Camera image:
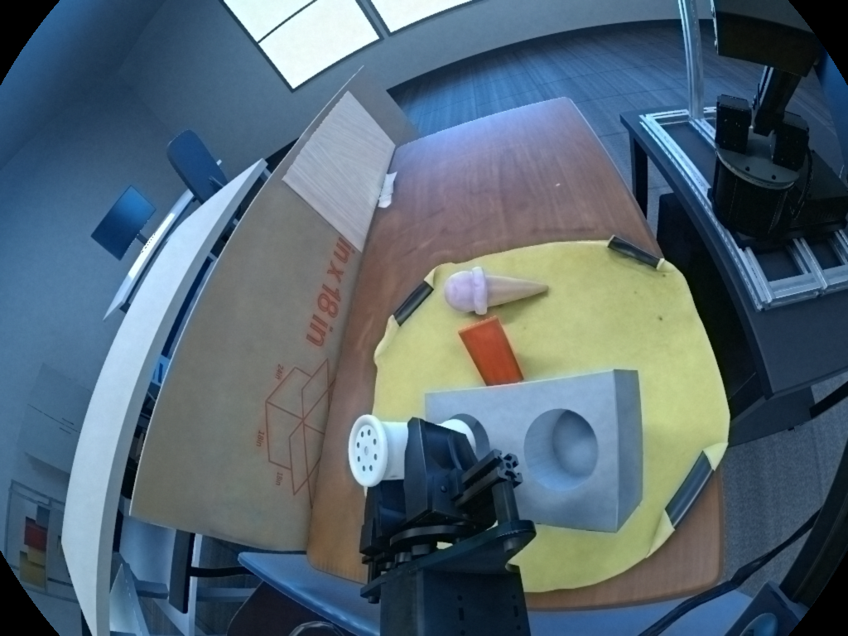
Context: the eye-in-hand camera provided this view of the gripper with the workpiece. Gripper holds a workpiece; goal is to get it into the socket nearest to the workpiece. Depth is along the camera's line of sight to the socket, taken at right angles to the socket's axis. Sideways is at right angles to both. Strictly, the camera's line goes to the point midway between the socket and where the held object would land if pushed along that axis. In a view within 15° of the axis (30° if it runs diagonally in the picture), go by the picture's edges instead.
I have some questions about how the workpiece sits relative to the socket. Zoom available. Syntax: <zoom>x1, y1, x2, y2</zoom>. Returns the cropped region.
<zoom>350, 370, 540, 560</zoom>
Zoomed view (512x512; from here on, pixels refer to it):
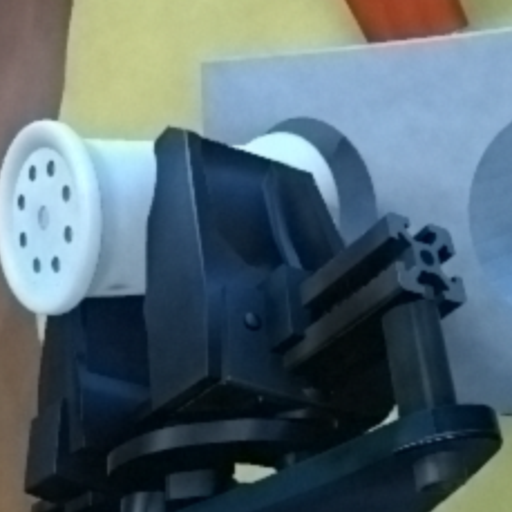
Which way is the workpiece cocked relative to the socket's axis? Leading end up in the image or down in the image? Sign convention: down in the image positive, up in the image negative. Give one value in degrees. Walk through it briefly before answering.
Leading end at (281, 212)
30 mm back along its center line: (143, 217)
If it were straight, that would be at (148, 233)
The difference has a component of 16.3 px up in the image
At about 6.07 px/mm, that's 16.3 / 6.07 = 2.7 mm
Its rear end leans asin(2.7 / 30) = 5° that way, so its leading end points down in the image
=> 5
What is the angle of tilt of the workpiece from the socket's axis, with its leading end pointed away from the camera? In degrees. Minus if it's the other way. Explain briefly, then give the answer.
If it were straight, the workpiece would be seen about 45° from end-on
It's seen about 48° from end-on
Its rear end leans 48 - 45 = 3° away from the camera, so its leading end points toward the camera
=> -3
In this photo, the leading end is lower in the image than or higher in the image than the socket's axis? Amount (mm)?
0.1 mm lower
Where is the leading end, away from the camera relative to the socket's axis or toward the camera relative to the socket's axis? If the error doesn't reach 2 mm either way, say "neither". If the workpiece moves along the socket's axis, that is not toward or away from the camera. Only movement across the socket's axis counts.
away
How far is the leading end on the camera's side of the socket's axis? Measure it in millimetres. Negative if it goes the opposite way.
-3.7
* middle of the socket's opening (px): (304, 207)
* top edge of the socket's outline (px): (288, 118)
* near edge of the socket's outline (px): (375, 194)
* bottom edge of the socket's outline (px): (320, 296)
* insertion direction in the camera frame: [0.76, 0.14, 0.63]
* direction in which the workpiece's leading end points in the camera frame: [0.79, 0.21, 0.57]
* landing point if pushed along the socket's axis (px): (290, 211)
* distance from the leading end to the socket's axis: 3.7 mm
